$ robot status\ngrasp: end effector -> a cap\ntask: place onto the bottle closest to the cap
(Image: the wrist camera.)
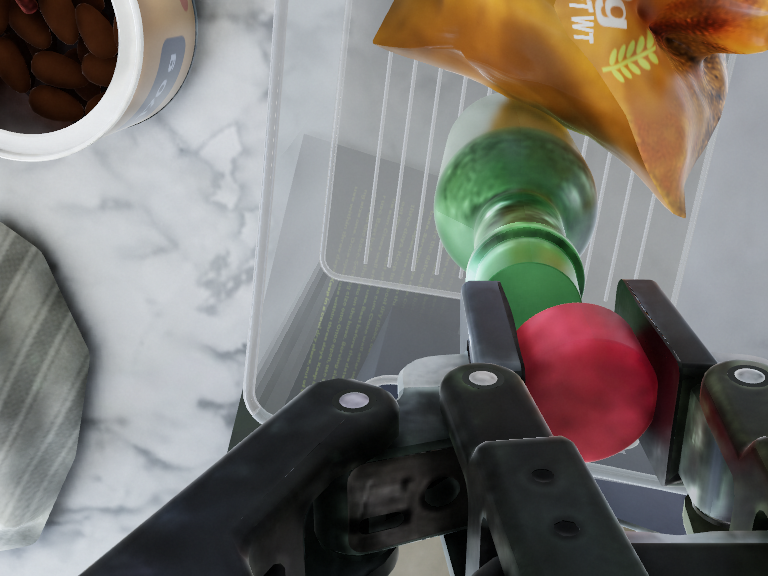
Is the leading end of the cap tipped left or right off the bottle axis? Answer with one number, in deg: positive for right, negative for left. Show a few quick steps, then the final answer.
Leading end at (569, 362)
10 mm back along its center line: (582, 393)
If it were straight, that would be at (575, 386)
The difference has a component of 5.9 px right
At about 6.18 px/mm, that's 5.9 / 6.18 = 1.0 mm
Its tail end leans asin(1.0 / 10) = 6° that way, so its leading end points left
Answer: -6
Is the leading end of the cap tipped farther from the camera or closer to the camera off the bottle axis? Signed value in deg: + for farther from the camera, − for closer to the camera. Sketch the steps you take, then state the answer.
Leading end at (569, 362)
10 mm back along its center line: (582, 393)
If it were straight, that would be at (575, 386)
The difference has a component of 8.5 px farther from the camera
At about 5.53 px/mm, that's 8.5 / 5.53 = 1.5 mm
Its tail end leans asin(1.5 / 10) = 9° that way, so its leading end points closer to the camera
Answer: -9
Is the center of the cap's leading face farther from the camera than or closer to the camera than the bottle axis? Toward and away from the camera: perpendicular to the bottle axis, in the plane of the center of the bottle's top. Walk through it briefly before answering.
Leading end at (569, 362), bottle at (529, 312)
Gap along the axis ≈ 23.1 mm
Pushed straight on, it lands at (559, 316)
Its miss has a component of 8.5 px farther from the camera
Scale that way ≈ 4.7 px/mm
Offset = 8.5 / 4.7 = 1.8 mm
Answer: Farther
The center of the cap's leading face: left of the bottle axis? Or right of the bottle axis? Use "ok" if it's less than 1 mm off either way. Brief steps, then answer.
Leading end at (569, 362), bottle at (529, 312)
Gap along the axis ≈ 23.1 mm
Pushed straight on, it lands at (559, 316)
Its miss has a component of 29.1 px right
Scale that way ≈ 5.09 px/mm
Offset = 29.1 / 5.09 = 5.7 mm
Answer: Right
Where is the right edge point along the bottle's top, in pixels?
(582, 303)
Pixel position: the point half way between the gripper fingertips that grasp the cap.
(553, 325)
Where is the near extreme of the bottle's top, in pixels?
(519, 262)
